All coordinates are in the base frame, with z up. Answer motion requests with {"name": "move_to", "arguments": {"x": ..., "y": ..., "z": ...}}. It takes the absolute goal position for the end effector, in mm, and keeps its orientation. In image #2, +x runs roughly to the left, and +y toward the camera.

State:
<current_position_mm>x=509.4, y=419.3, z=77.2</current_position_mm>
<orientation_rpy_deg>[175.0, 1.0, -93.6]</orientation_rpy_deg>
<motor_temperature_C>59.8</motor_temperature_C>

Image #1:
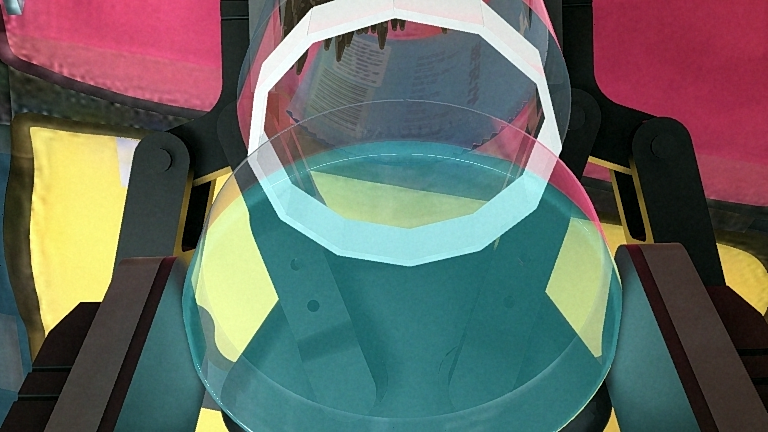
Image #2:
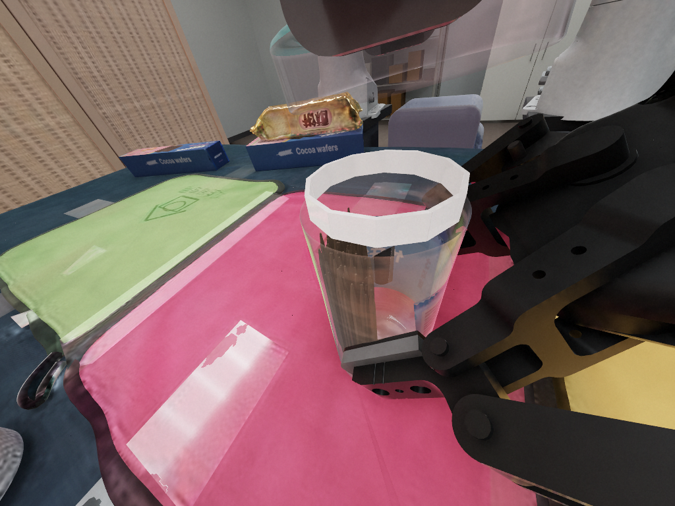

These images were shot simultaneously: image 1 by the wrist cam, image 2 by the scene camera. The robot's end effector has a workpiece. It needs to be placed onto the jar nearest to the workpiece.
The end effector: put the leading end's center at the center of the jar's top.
{"name": "move_to", "arguments": {"x": 514.0, "y": 418.7, "z": 54.4}}
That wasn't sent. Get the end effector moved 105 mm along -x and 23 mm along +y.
{"name": "move_to", "arguments": {"x": 404.4, "y": 442.3, "z": 77.2}}
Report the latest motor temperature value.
59.8 C
